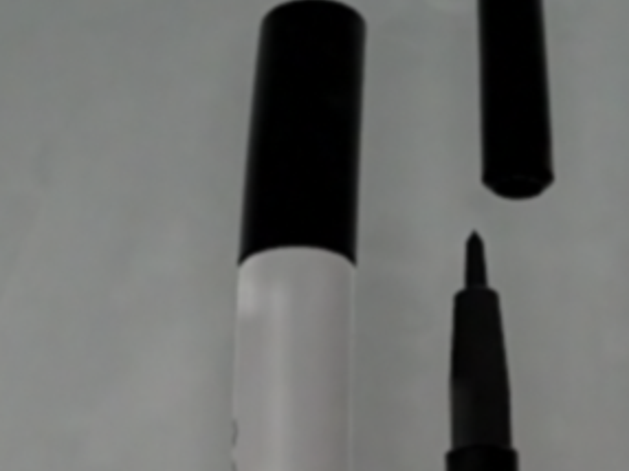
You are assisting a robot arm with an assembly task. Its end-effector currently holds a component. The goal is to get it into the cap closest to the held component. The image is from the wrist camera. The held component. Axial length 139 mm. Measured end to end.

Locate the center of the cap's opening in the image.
[518, 188]
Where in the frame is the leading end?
[474, 229]
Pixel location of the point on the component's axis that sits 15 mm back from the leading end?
[477, 330]
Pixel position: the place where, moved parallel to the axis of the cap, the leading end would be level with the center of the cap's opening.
[473, 186]
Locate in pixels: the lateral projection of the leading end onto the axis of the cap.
[519, 231]
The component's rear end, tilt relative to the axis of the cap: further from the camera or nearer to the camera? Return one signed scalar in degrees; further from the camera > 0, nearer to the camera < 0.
1
